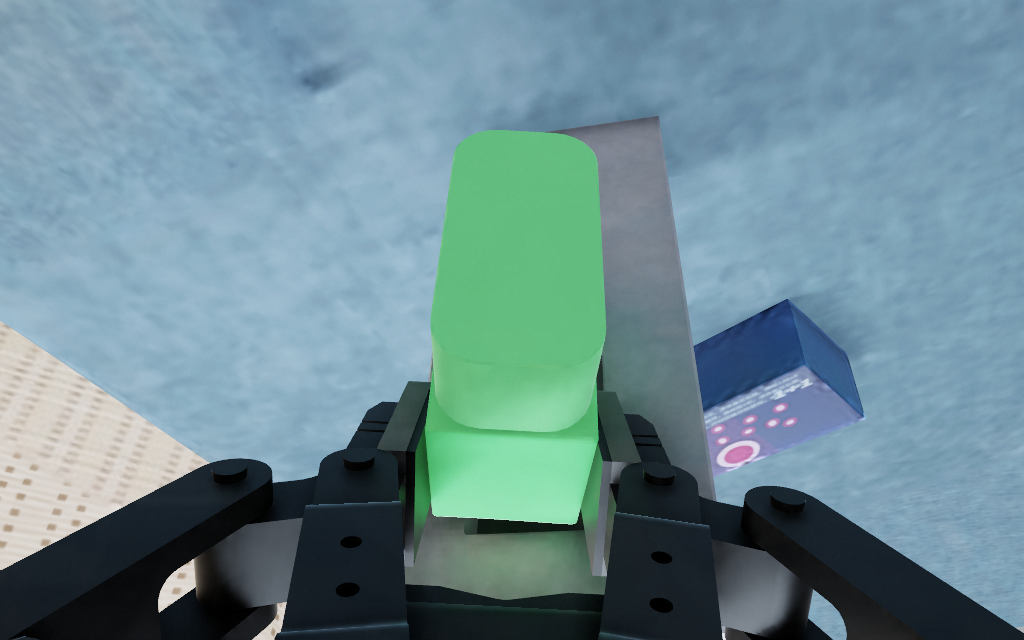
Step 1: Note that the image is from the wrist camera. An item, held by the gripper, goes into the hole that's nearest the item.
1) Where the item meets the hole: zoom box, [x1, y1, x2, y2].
[310, 140, 810, 640]
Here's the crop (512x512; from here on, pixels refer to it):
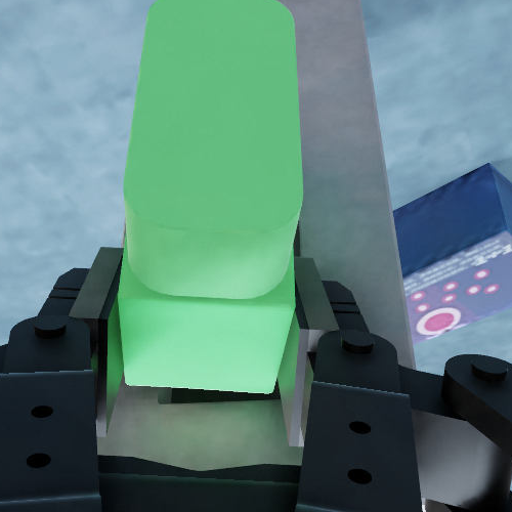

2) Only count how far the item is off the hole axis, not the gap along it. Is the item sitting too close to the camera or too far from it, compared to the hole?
Too far

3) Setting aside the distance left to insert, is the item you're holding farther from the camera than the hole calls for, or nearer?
Farther

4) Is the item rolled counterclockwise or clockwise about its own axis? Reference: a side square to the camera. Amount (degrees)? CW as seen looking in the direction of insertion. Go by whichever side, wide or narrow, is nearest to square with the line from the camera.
counterclockwise, 2°

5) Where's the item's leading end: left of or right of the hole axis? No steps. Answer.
left

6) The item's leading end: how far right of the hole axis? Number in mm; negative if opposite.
-6

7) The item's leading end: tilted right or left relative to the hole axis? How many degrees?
left, 13°

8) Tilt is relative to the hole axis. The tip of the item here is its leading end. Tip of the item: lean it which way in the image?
Right

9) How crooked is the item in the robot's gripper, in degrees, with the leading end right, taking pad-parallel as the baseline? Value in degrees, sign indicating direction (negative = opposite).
-1
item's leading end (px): [205, 264]
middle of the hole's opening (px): [234, 274]
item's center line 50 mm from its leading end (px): [218, 116]
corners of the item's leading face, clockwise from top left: [150, 160], [270, 167], [274, 395], [124, 387]
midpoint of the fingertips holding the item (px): [204, 307]
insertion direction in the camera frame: [0.20, 0.64, 0.74]
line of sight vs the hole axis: 35°
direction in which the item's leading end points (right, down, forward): [-0.05, 0.63, 0.77]
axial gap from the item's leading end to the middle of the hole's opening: 5 mm
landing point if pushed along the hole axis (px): [209, 276]
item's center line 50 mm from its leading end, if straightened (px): [153, 114]
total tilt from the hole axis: 14°
